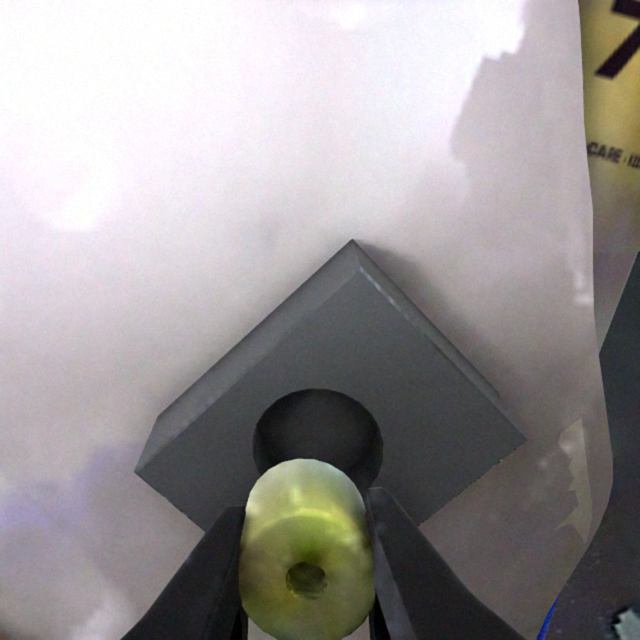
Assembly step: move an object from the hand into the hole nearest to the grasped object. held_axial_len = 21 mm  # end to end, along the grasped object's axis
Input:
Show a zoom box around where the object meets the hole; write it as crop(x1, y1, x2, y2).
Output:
crop(200, 290, 550, 640)
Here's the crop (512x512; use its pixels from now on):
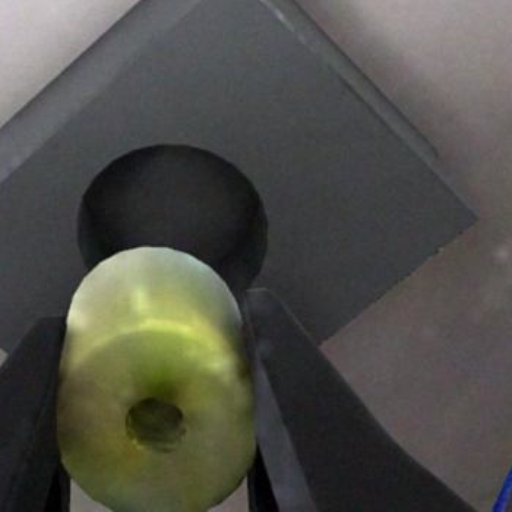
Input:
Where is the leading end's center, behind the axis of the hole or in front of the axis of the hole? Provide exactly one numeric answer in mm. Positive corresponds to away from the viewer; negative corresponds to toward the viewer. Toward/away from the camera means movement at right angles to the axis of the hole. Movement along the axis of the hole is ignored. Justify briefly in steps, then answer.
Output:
Leading end at [155, 332], hole at [172, 234]
Gap along the axis ≈ 23.1 mm
Pushed straight in, it lands at [155, 231]
Its miss has a component of 2.9 px toward the viewer
Scale that way ≈ 6.68 px/mm
Offset = 2.9 / 6.68 = 0.4 mm
Answer: -0.4
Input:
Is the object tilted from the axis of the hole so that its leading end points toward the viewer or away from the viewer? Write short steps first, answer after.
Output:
If it were straight, the object would be seen about 34° from end-on
It's seen about 22° from end-on
Its rear end leans 34 - 22 = 12° toward the viewer, so its leading end points away from the viewer
Answer: Away
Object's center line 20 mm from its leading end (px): [155, 416]
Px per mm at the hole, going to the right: 7.5
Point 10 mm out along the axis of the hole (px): [174, 273]
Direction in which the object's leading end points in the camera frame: [-0.02, -0.12, 0.99]
